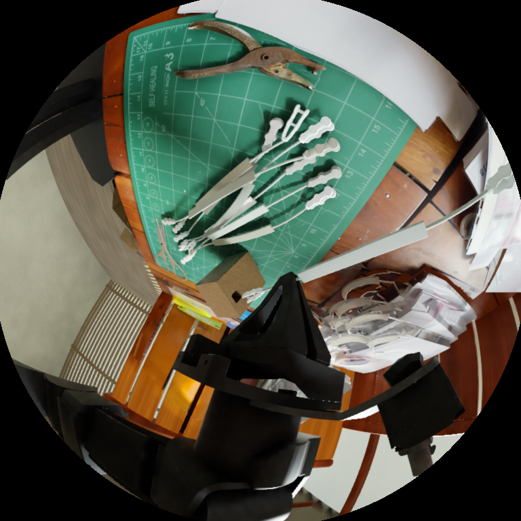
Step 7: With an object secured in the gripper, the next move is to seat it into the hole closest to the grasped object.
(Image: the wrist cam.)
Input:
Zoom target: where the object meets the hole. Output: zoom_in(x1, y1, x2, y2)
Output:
zoom_in(190, 240, 290, 340)
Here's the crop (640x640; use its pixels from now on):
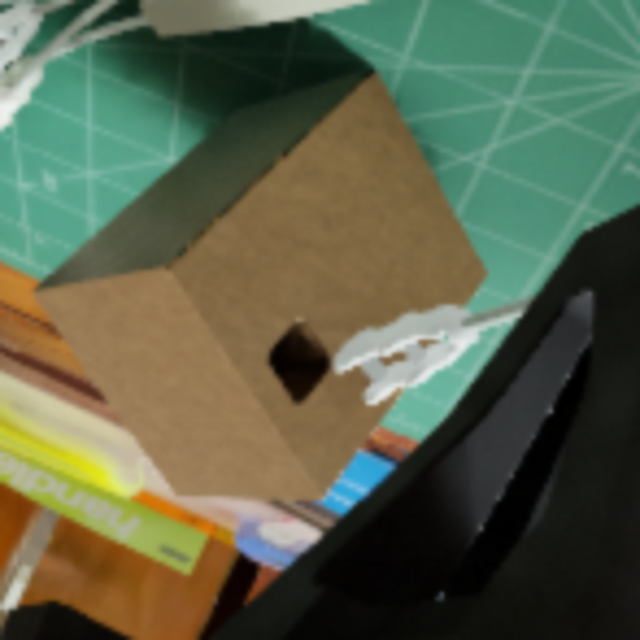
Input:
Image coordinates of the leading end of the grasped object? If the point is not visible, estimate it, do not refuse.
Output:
[359, 370]
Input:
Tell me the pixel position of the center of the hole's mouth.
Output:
[300, 360]
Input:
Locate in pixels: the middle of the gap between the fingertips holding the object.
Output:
[636, 230]
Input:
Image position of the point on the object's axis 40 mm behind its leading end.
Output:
[496, 317]
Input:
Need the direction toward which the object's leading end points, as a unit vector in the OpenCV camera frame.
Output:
[-0.56, 0.35, 0.75]
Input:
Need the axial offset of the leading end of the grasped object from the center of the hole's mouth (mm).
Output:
23.9 mm
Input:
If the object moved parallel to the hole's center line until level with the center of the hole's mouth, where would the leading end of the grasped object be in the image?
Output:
[267, 377]
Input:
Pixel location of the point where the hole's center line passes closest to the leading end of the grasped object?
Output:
[392, 351]
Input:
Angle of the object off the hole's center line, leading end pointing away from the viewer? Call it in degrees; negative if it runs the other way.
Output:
14.9
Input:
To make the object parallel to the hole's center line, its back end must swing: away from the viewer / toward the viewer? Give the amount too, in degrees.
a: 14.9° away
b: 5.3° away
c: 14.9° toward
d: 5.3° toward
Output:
a
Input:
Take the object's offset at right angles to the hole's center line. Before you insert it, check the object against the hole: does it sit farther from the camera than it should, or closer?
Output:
Closer
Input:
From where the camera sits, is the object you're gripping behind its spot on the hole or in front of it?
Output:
In front
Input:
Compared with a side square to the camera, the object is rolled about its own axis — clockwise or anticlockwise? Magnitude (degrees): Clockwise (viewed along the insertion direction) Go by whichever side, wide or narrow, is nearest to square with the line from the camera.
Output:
anticlockwise, 23.9°
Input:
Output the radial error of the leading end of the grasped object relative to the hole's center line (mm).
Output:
9.3 mm
